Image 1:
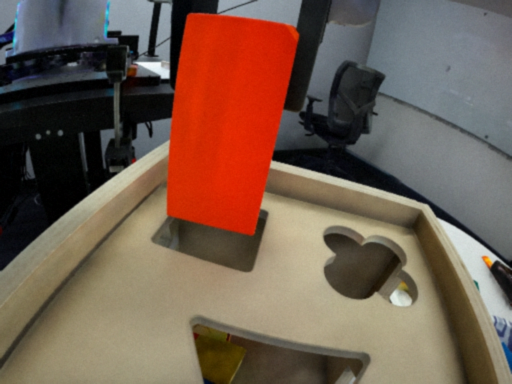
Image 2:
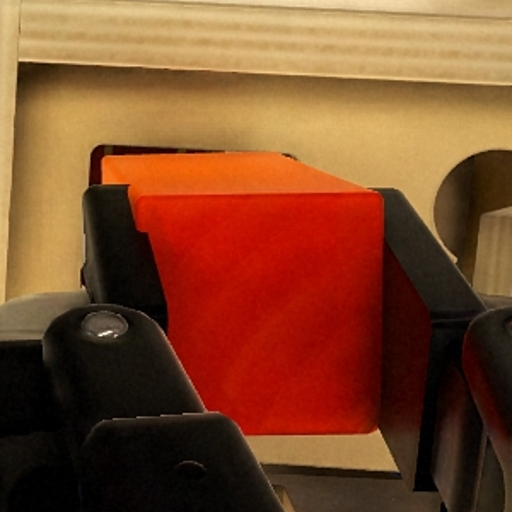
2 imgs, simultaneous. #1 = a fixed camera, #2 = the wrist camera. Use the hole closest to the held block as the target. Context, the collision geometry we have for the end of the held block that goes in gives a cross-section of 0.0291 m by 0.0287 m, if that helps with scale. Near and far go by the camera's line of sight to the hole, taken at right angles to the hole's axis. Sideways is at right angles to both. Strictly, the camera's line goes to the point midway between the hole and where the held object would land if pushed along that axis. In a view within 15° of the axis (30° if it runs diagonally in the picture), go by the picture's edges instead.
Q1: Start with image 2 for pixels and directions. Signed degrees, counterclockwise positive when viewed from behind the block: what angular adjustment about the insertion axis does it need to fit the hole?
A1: -5

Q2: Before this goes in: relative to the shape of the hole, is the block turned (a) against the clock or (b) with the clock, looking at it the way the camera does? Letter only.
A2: a

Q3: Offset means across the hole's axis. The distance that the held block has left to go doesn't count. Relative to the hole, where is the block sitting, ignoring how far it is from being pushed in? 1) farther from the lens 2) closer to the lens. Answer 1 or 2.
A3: 2

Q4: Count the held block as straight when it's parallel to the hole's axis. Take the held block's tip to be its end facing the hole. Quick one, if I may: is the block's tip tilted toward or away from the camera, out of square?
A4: Away

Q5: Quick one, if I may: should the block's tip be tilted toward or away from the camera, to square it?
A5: Toward

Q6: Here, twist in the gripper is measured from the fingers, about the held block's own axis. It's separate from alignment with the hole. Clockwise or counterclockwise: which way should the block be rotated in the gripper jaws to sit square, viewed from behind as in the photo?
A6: Clockwise

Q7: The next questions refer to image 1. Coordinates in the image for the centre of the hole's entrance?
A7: (215, 225)

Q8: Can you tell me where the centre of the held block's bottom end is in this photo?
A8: (218, 205)

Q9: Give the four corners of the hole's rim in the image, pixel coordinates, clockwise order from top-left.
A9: (190, 190), (269, 211), (251, 273), (148, 240)

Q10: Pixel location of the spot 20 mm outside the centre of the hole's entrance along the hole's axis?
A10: (220, 176)

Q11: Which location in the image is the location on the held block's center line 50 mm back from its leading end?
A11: (241, 59)

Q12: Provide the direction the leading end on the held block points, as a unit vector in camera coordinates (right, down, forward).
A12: [-0.18, 0.88, 0.43]

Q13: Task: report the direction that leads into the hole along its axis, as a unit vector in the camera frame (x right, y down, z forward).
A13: [-0.18, 0.84, 0.51]

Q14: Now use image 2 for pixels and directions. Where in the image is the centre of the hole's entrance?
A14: (187, 251)

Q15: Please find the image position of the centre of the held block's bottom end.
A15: (191, 241)

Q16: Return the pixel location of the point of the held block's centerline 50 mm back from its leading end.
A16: (245, 299)

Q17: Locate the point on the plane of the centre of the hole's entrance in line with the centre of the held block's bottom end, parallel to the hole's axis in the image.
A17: (186, 232)

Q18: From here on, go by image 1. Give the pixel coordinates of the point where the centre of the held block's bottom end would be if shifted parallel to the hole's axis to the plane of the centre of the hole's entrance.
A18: (216, 219)

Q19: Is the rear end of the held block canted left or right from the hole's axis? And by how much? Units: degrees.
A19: Right, 1°
